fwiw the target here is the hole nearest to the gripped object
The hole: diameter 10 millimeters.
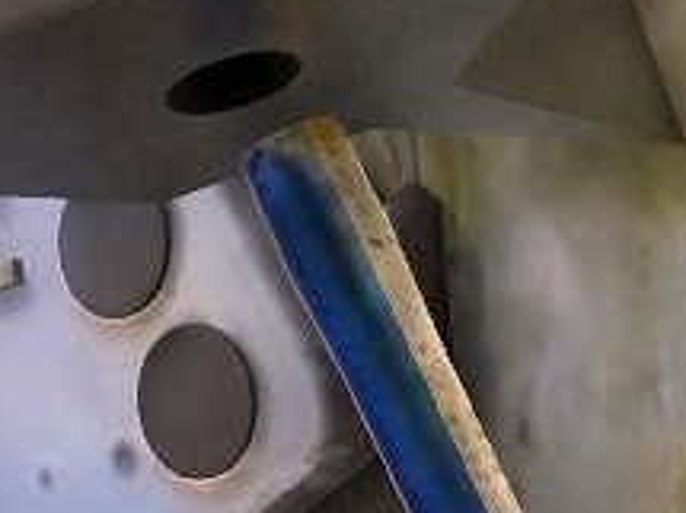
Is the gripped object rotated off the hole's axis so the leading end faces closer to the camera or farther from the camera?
Closer

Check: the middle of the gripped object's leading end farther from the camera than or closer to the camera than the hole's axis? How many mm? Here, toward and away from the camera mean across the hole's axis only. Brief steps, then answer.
Leading end at (289,142), hole at (234,83)
Gap along the axis ≈ 3.1 mm
Pushed straight in, it lands at (276,105)
Its miss has a component of 33.4 px farther from the camera
Scale that way ≈ 4.84 px/mm
Offset = 33.4 / 4.84 = 6.9 mm
Answer: Farther, 6.9 mm

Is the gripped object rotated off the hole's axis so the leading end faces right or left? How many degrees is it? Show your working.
Leading end at (289,142)
20 mm back along its center line: (403,383)
If it were straight, that would be at (372,393)
The difference has a component of 32.6 px right
At about 13.79 px/mm, that's 32.6 / 13.79 = 2.4 mm
Its tail end leans asin(2.4 / 20) = 7° that way, so its leading end points left
Answer: Left, 7°
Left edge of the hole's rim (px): (164,104)
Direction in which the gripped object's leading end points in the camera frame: [-0.43, -0.89, 0.10]
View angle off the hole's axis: 69°
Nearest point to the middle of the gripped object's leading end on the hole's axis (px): (247,122)
